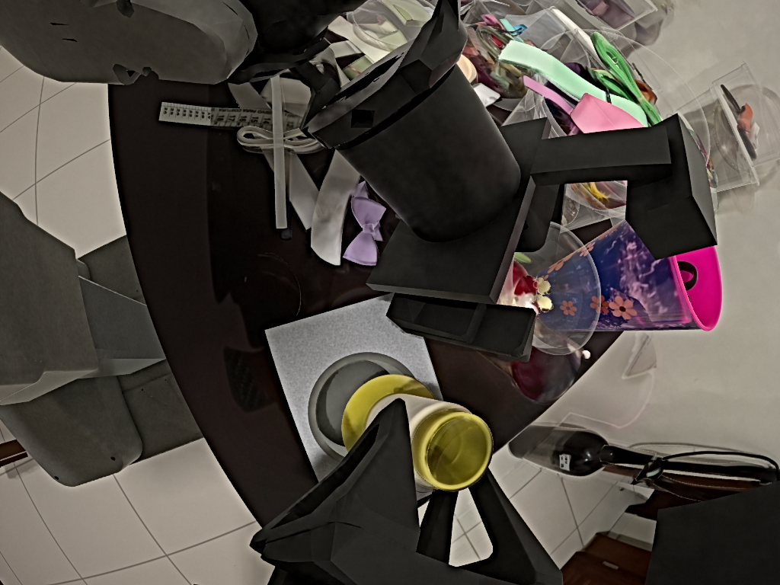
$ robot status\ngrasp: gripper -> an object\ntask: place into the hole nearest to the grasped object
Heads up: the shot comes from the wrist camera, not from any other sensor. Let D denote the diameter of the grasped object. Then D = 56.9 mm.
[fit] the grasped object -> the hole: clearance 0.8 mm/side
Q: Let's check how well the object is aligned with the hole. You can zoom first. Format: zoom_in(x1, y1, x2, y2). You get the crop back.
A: zoom_in(310, 320, 520, 530)
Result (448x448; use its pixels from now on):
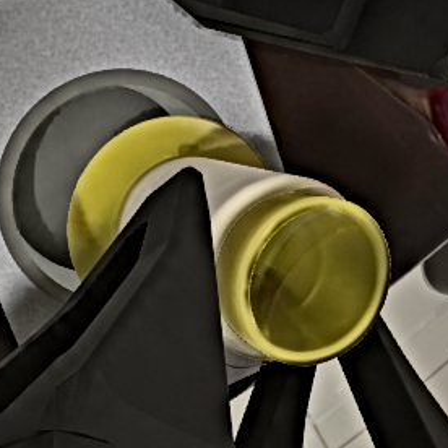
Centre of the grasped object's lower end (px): [177, 225]
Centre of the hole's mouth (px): [124, 195]
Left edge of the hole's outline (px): [11, 197]
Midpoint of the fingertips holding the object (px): [249, 229]
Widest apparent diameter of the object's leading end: 219 px
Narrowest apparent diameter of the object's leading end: 207 px
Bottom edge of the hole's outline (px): [124, 300]
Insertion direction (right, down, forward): [-0.30, 0.18, 0.94]
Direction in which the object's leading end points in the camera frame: [-0.33, 0.23, 0.92]
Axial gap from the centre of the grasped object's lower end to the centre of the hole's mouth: 10.0 mm
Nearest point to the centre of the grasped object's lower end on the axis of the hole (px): [134, 201]
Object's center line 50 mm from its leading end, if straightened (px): [261, 274]
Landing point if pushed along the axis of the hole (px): [166, 218]

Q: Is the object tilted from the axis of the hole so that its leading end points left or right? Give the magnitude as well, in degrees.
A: Left, 1.5°

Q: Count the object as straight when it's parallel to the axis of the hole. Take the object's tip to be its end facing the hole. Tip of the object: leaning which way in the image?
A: Left

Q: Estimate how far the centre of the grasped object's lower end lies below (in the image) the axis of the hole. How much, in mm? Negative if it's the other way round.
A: 6.9

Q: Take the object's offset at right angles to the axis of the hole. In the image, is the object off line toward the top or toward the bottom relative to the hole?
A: Toward the bottom

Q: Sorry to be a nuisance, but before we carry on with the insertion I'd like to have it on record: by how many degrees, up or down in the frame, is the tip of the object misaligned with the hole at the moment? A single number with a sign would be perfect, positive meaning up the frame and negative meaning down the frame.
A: -3.0°

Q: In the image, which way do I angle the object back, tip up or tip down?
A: Tip up

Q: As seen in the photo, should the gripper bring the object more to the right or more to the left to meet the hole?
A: It should bring it more to the left.

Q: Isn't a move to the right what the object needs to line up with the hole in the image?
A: No
